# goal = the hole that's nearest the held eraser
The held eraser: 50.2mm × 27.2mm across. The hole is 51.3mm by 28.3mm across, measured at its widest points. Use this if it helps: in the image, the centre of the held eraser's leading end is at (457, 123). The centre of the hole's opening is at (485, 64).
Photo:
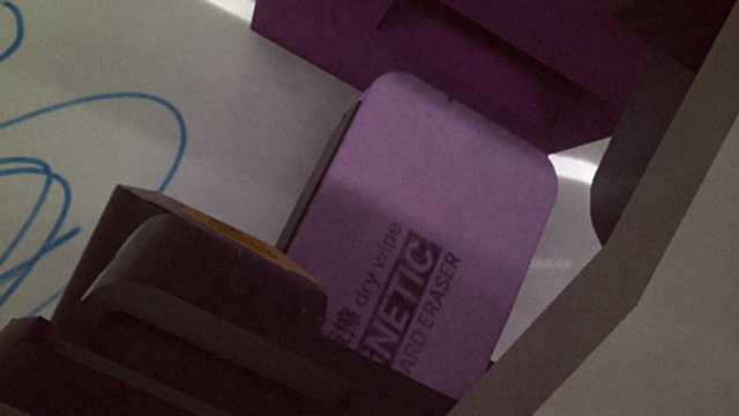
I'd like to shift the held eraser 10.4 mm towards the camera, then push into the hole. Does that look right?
No. Tilt the held eraser's tail end 4.0° away from the camera, pivoting on its leading end. Then make that move, and guide it straight in.

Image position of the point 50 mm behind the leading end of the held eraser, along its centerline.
(371, 314)

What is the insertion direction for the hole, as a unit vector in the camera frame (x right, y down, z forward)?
[0.42, -0.89, 0.18]

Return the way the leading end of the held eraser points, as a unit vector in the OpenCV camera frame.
[0.42, -0.88, 0.25]

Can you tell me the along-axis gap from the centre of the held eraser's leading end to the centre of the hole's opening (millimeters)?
11.9 mm

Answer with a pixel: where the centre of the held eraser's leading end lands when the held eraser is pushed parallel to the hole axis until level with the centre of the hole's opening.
(476, 81)

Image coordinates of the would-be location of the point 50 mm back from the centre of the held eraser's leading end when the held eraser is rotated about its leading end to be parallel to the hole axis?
(369, 314)
